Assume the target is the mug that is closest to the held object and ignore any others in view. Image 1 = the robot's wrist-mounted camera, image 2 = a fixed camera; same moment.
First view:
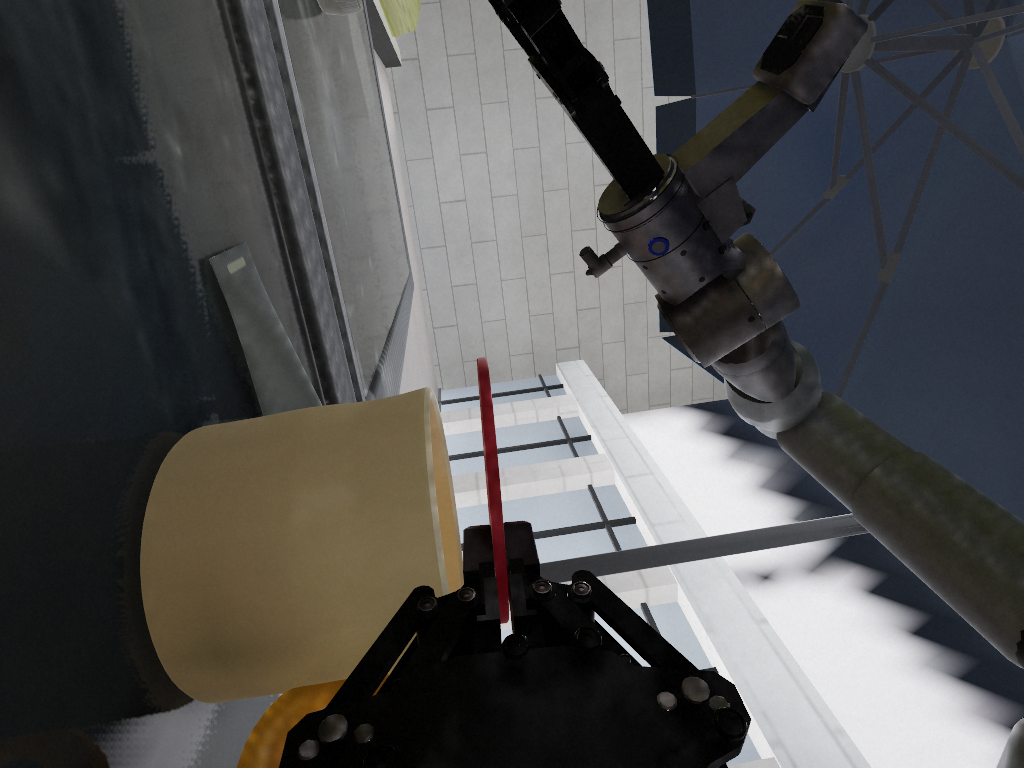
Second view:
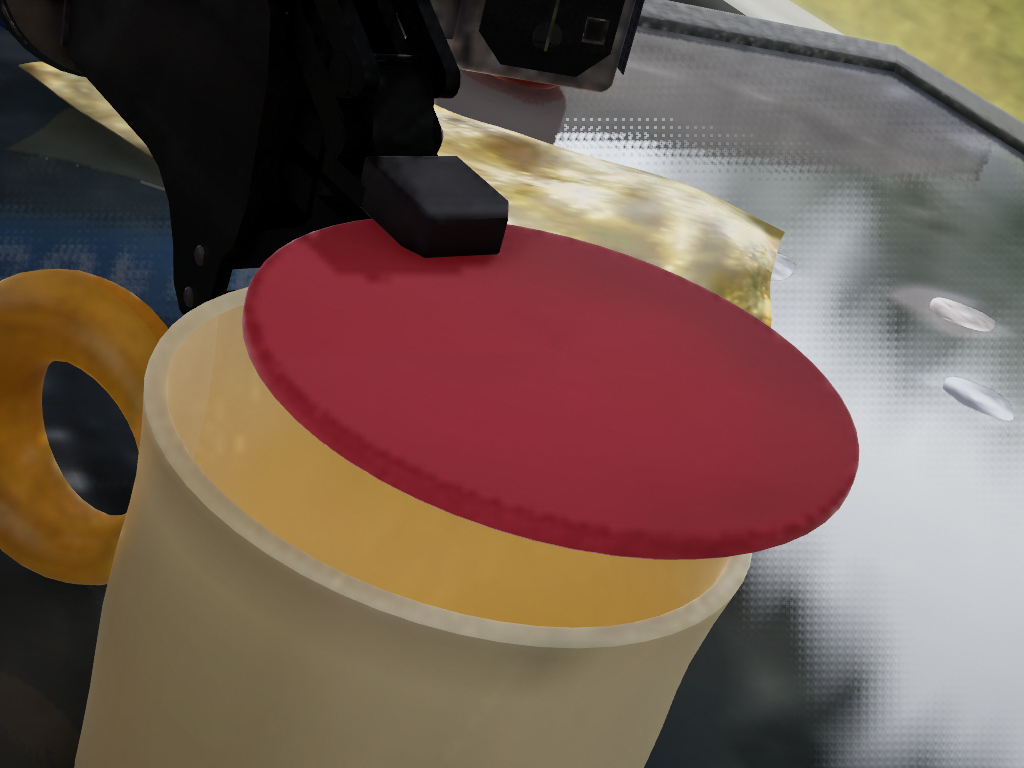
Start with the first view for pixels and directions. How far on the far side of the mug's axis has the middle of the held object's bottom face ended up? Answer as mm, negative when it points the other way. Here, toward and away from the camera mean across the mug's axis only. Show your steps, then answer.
The first view: leading end at [487, 485], mug at [450, 520]
The second view: leading end at [553, 371], mug at [462, 429]
Let g be the gap along the axis, d the offset away from the first view's camera, and s the offset downward in the first view
s ≈ -9.6 mm
In the first view it looks 13.9 mm out along the axis: 1.0 g + 0.06 d = 13.9
In the second view it looks 12.1 mm out along the axis: 0.87 g - 0.49 d - 0.02 s = 12.1
Solving: g = 13.9 mm, d = 0.3 mm
=> 0.3
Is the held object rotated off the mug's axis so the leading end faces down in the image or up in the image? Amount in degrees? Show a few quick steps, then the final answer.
Leading end at [487, 485]
10 mm back along its center line: [515, 483]
If it were straight, that would be at [515, 481]
The difference has a component of 1.8 px down in the image
At about 2.9 px/mm, that's 1.8 / 2.9 = 0.6 mm
Its rear end leans asin(0.6 / 10) = 3° that way, so its leading end points up in the image
=> up, 3°
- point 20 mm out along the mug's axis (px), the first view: [508, 511]
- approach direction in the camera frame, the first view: [-0.99, 0.14, -0.07]
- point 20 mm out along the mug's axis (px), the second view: [502, 312]
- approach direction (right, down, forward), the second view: [-0.30, 0.84, 0.45]
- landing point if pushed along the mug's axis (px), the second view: [523, 450]
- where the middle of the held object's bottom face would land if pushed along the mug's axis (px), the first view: [447, 491]
